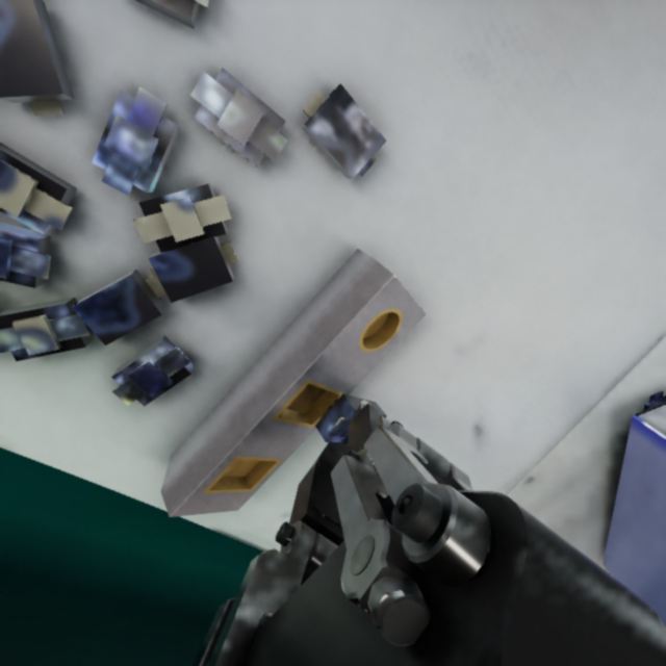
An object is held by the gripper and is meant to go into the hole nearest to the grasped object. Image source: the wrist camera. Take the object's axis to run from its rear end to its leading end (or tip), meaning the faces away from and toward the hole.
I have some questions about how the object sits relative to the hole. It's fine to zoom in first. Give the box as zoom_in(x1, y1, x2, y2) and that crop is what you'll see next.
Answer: zoom_in(200, 300, 390, 490)
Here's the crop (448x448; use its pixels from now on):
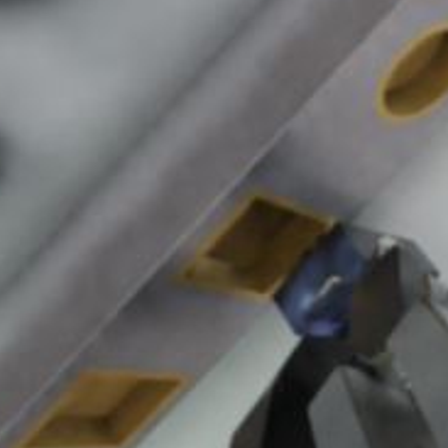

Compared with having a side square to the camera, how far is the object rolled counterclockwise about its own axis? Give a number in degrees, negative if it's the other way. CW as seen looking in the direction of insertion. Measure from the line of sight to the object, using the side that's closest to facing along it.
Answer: 24

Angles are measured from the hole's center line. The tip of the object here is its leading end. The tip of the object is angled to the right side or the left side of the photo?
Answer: It is angled to the right side.

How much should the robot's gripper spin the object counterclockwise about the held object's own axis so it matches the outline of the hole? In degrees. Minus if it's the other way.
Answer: -7

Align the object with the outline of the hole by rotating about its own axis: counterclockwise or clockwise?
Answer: clockwise

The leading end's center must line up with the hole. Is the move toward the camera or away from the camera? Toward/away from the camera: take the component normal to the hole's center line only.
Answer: toward

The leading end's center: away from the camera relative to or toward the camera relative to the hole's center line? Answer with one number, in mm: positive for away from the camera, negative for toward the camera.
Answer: 5

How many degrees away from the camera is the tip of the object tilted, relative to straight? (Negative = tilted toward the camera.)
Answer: 3°

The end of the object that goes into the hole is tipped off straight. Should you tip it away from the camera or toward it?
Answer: toward
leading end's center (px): [346, 267]
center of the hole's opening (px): [261, 249]
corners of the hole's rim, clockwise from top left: [257, 197], [330, 225], [264, 294], [183, 276]
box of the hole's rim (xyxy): [183, 197, 330, 294]
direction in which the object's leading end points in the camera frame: [-0.50, -0.60, 0.63]
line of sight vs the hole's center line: 61°
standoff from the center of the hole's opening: 12 mm
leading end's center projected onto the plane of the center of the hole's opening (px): [312, 224]
